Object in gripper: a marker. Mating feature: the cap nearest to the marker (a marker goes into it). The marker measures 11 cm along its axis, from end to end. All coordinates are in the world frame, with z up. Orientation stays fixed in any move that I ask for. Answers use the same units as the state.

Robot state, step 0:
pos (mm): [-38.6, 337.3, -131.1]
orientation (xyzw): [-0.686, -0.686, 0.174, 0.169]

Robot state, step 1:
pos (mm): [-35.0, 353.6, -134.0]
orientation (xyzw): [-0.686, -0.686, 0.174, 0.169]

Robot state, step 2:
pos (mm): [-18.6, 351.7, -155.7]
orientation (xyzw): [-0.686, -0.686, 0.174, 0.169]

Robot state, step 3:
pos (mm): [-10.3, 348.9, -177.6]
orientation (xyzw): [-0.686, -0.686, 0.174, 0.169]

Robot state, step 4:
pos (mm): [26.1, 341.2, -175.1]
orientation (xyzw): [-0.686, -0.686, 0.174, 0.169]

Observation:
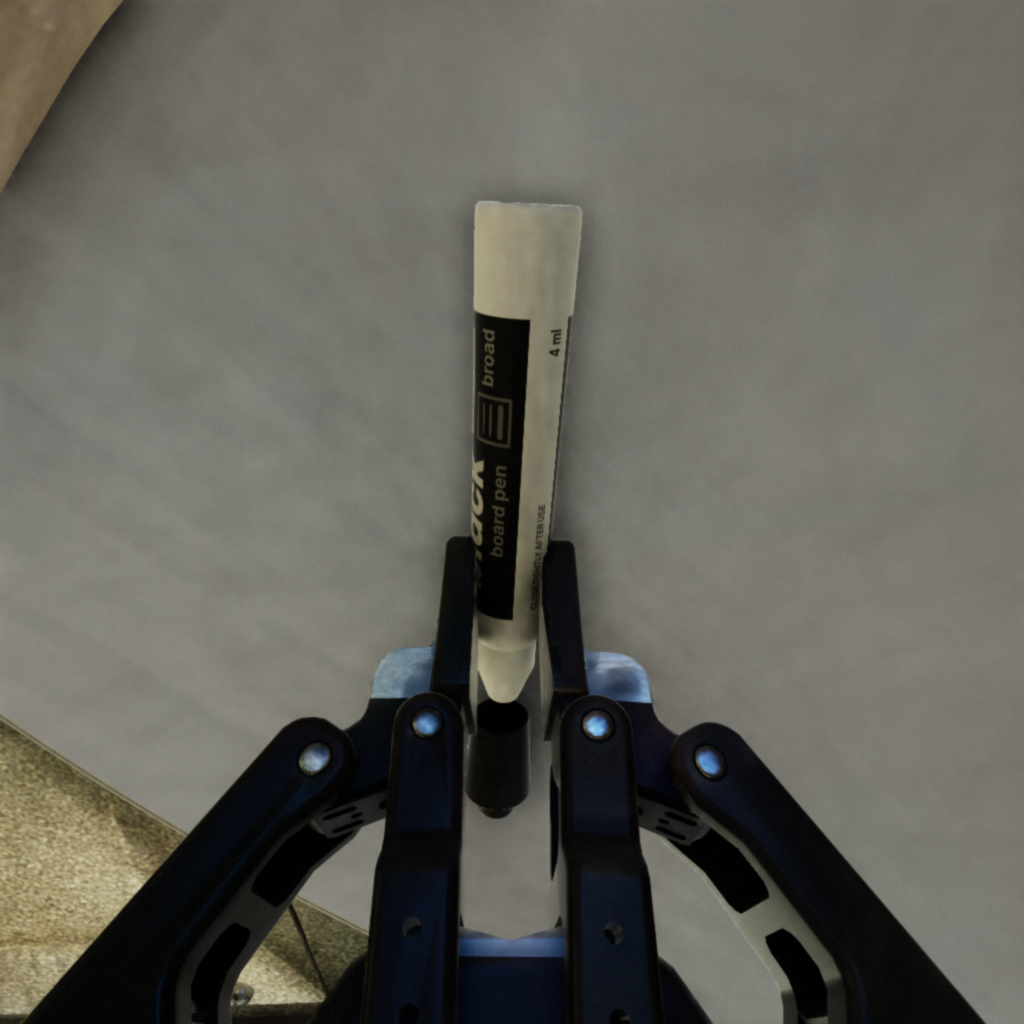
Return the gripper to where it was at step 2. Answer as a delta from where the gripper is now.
[-44.7, 10.5, 19.4]
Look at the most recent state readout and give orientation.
[-0.686, -0.686, 0.174, 0.169]
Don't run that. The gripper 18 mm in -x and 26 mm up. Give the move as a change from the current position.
[-18.0, 0.0, 26.0]
